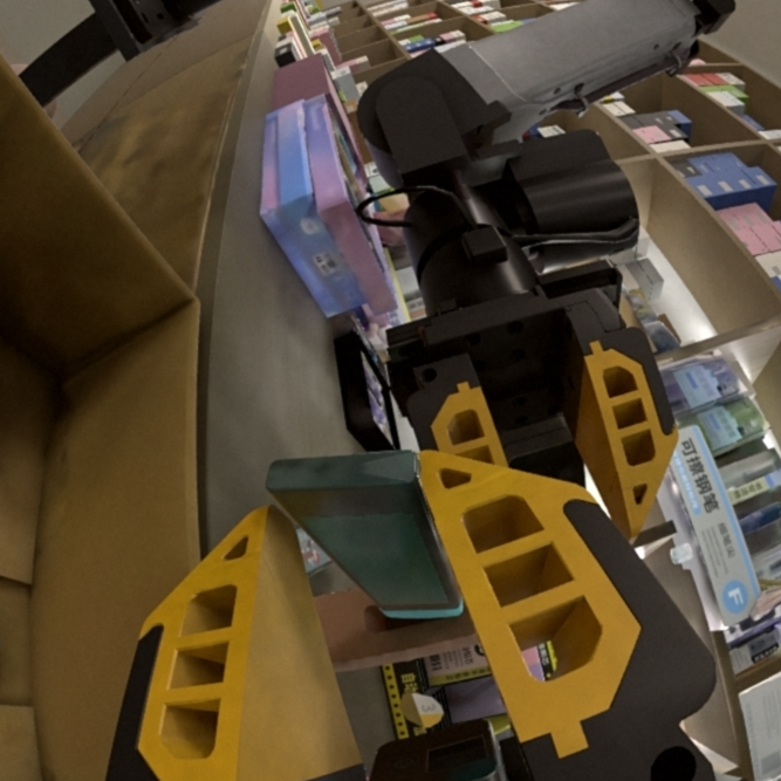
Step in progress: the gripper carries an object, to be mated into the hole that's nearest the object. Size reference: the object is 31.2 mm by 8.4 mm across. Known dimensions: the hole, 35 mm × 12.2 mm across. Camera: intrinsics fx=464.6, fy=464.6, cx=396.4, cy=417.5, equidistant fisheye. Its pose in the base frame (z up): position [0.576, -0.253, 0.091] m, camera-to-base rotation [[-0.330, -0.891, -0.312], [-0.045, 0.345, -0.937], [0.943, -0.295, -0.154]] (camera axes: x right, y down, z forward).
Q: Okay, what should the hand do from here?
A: Swing the object's tail end 6 degrees left and 4 degrees down in the image, pivoting on its leading end. Twist it 11 degrees counterclockwise, as seen from its tail end. Shift the object 9.2 mm left. Then push it straight in.
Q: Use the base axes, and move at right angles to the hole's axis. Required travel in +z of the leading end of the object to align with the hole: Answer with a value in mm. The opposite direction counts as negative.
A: -9.2
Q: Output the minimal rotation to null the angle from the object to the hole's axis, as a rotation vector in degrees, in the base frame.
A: [-4, 5, 3]
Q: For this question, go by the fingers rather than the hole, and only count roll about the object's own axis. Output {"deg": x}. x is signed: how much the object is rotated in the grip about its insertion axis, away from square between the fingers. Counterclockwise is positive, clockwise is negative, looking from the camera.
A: {"deg": -16}
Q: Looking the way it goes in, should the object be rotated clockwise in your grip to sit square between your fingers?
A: No
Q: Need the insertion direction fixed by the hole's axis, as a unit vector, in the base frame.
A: [-0.81, -0.58, 0.00]
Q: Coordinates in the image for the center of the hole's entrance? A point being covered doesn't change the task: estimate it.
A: x=404, y=612
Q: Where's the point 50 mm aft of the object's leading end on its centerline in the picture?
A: x=401, y=572
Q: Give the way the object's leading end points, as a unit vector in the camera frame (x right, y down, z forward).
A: [0.20, 0.59, 0.78]
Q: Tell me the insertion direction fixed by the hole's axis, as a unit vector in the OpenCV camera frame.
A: [0.29, 0.52, 0.80]
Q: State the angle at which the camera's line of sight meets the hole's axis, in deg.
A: 19 degrees
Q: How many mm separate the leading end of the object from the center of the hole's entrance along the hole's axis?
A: 1.7 mm
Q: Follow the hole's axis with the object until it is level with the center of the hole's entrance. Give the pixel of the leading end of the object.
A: x=426, y=609
